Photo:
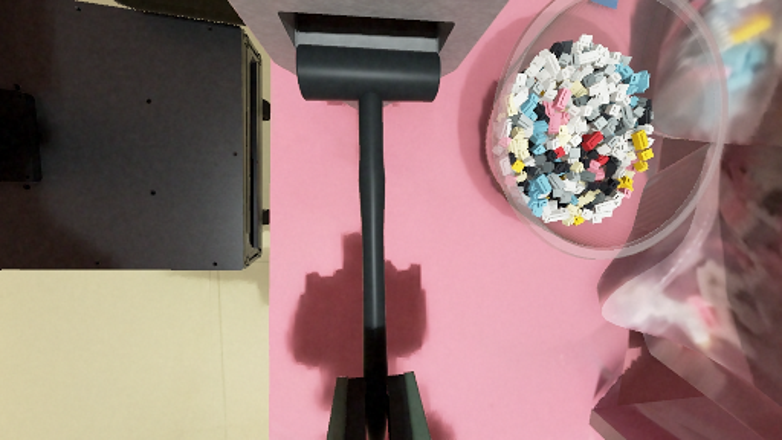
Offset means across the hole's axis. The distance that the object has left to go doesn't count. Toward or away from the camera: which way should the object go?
Toward the camera

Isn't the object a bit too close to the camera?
No
